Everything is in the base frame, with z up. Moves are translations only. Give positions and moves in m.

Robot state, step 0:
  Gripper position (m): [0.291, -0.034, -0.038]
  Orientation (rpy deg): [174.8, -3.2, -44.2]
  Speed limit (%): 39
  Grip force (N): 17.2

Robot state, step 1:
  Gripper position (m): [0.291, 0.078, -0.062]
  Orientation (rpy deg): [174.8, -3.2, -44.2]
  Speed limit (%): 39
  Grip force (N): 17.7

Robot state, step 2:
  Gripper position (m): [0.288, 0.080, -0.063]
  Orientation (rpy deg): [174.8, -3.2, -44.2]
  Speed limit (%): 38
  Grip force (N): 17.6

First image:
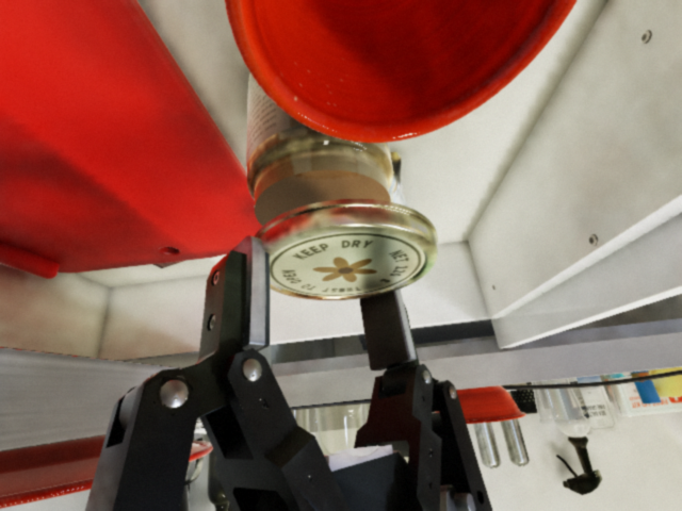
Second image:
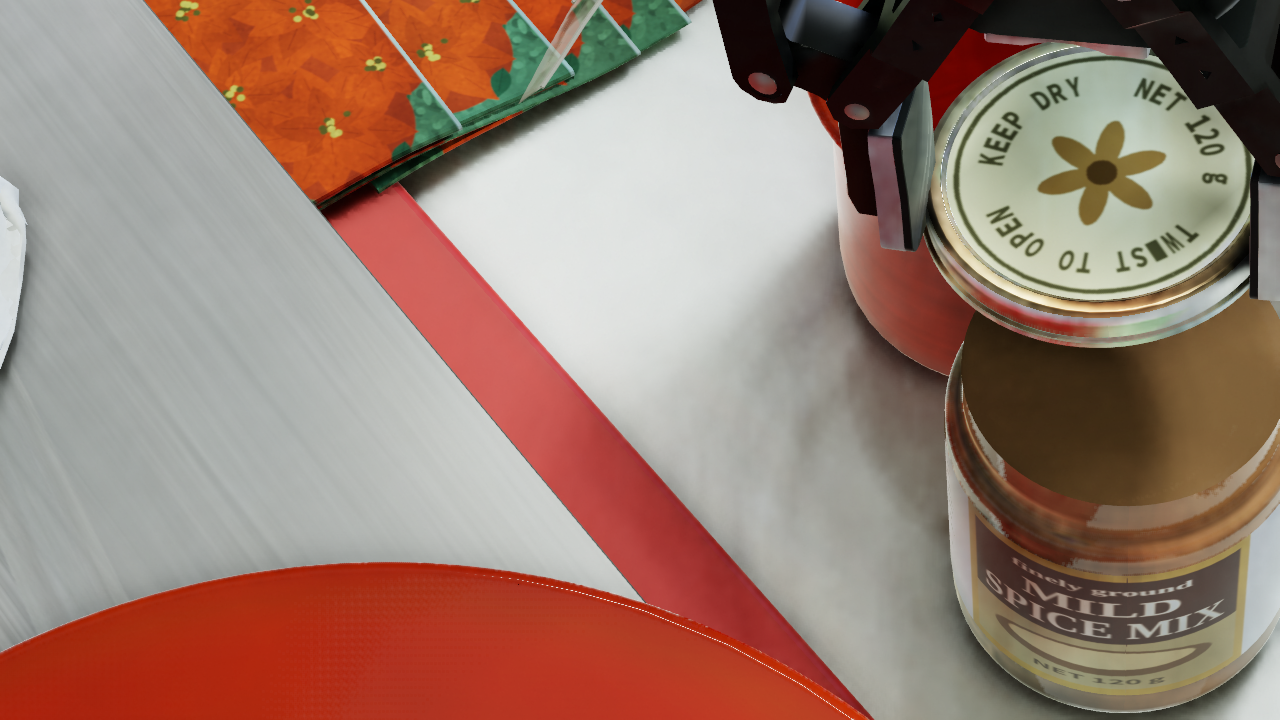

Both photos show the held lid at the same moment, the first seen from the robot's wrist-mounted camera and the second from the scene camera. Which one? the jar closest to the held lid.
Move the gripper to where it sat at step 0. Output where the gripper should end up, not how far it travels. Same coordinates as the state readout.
[0.291, -0.034, -0.038]
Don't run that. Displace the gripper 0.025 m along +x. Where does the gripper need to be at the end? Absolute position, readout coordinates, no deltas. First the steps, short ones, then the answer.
Now at [0.288, 0.080, -0.063]
Move by [0.025, 0.000, 0.000]
x: 0.288 + 0.025 = 0.313
y: 0.080 + 0.000 = 0.080
z: -0.063 + 0.000 = -0.063
=> [0.313, 0.080, -0.063]
